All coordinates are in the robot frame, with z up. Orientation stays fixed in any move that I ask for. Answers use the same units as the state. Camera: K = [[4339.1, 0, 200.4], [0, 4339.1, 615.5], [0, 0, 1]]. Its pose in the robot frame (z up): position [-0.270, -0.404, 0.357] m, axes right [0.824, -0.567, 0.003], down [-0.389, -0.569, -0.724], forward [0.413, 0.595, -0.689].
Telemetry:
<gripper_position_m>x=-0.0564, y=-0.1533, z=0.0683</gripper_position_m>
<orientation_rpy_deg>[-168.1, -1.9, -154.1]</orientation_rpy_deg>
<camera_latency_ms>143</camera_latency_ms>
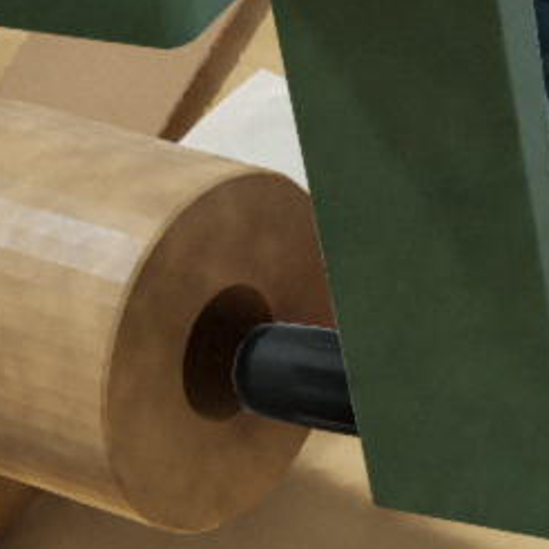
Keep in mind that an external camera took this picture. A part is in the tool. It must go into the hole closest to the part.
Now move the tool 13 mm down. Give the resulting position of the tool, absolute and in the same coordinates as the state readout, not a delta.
x=-0.0564, y=-0.1533, z=0.0553
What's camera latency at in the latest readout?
143 ms
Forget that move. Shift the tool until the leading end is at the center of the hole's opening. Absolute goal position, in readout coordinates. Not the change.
x=-0.0568, y=-0.1500, z=0.0680
